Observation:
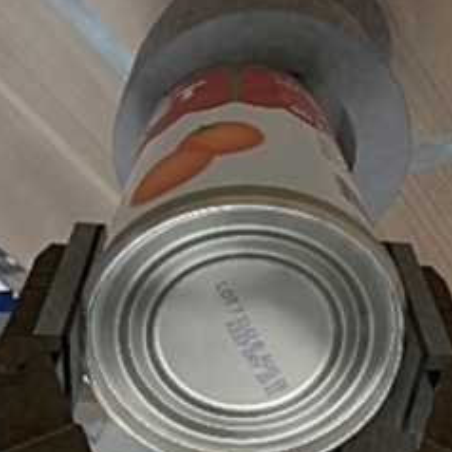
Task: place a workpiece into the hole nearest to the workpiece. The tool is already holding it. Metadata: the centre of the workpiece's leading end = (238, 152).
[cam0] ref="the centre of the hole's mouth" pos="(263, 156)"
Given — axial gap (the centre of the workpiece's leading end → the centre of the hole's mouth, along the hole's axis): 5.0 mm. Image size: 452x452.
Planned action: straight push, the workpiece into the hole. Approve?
No. Tilt the workpiece's tail end 7° away from the camera, pivoting on its leading end. Shift the workpiece 9 mm right and 5 mm away from the camera. Then guide it straight in.
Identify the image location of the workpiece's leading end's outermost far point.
(247, 235)
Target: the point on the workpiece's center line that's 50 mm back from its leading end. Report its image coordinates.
(240, 222)
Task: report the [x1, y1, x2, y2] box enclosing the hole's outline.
[170, 68, 356, 233]
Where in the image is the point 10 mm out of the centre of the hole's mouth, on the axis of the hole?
(265, 170)
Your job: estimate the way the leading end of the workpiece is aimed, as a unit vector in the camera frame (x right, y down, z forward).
[-0.03, -0.33, 0.94]
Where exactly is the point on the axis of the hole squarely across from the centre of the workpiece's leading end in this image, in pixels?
(264, 163)
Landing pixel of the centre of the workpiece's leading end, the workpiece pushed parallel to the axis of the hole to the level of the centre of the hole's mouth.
(238, 146)
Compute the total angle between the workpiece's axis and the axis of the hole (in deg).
7°
